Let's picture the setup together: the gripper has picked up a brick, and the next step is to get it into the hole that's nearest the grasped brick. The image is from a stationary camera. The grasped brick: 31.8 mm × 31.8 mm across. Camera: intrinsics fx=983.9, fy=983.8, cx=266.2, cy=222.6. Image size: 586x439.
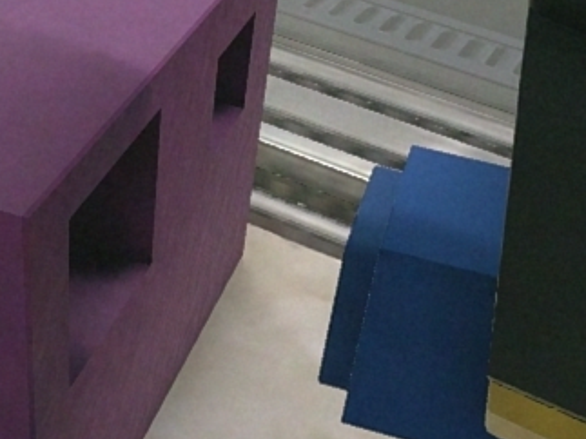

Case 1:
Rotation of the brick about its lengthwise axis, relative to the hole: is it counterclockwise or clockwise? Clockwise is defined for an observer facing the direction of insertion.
clockwise

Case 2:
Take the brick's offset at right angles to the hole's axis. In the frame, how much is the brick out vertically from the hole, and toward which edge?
6.0 mm, toward the top edge

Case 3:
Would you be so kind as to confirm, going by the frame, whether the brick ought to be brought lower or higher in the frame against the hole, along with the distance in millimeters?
Lower, 6.0 mm

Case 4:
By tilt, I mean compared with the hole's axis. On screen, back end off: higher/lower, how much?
Higher, 2°

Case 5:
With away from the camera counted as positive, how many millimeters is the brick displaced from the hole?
4.1 mm

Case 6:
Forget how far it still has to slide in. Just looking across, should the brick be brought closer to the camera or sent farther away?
closer

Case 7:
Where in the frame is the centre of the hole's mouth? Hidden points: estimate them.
[116, 245]

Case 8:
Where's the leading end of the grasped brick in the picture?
[346, 271]

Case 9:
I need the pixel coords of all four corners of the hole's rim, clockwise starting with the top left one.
[161, 106], [151, 264], [69, 389], [68, 219]

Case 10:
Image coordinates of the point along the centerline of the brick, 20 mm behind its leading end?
[475, 304]

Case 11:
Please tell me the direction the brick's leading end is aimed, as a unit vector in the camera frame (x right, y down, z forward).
[-0.96, -0.24, 0.15]

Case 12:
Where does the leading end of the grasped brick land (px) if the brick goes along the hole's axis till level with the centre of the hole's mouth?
[134, 210]
